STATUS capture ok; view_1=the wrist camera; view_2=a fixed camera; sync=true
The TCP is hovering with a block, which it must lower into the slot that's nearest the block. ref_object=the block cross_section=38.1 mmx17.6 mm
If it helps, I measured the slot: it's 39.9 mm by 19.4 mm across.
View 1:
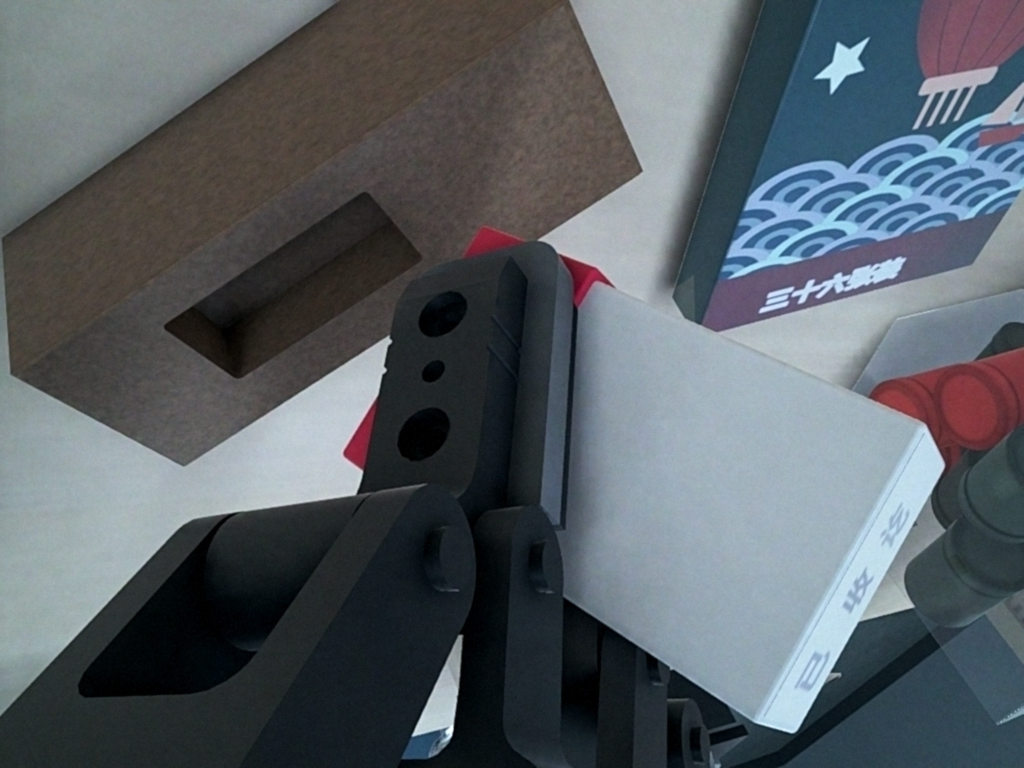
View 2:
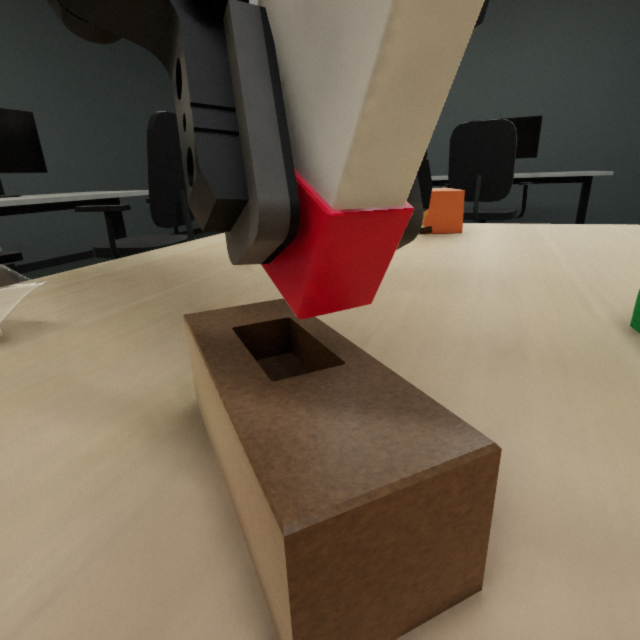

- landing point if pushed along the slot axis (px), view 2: [299, 370]
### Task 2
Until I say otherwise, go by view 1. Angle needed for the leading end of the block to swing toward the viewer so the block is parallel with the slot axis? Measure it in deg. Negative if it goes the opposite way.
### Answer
+14.4
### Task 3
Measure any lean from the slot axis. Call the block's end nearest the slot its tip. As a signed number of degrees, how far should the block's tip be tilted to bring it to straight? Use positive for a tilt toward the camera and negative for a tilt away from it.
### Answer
+14.4°
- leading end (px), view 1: [447, 362]
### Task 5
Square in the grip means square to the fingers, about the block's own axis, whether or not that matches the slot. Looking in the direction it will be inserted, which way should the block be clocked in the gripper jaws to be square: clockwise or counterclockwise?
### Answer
Clockwise
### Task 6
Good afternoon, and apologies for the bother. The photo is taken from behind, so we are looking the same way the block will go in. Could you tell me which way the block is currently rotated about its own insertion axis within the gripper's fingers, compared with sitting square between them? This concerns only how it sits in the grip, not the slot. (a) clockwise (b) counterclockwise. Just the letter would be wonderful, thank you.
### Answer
b
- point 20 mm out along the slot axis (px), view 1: [327, 379]
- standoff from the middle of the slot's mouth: 28.3 mm
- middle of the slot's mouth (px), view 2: [282, 343]
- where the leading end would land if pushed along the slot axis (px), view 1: [391, 240]
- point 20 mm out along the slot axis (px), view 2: [277, 273]
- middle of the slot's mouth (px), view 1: [297, 291]
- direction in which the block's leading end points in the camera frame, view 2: [-0.25, 0.71, 0.66]
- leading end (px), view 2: [292, 253]
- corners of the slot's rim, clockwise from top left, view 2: [231, 327], [289, 317], [346, 363], [271, 382]
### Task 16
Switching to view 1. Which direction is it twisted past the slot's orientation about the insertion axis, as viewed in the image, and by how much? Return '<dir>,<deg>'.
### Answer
counterclockwise,8.1
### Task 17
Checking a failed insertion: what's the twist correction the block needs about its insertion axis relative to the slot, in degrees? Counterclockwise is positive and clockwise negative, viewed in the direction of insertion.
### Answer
-8.1°
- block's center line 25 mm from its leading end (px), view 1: [570, 429]
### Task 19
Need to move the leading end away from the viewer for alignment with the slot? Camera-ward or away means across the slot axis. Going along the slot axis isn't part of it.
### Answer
yes
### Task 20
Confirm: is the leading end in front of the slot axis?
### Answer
yes
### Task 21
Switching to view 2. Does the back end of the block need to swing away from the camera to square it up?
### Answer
Yes
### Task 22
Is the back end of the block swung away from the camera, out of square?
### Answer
No
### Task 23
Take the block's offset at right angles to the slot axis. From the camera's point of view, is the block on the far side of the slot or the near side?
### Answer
The near side
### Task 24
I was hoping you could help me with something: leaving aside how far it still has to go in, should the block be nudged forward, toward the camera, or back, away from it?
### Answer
back
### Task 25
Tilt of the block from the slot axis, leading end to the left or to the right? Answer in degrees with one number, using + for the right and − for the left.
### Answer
-13.9
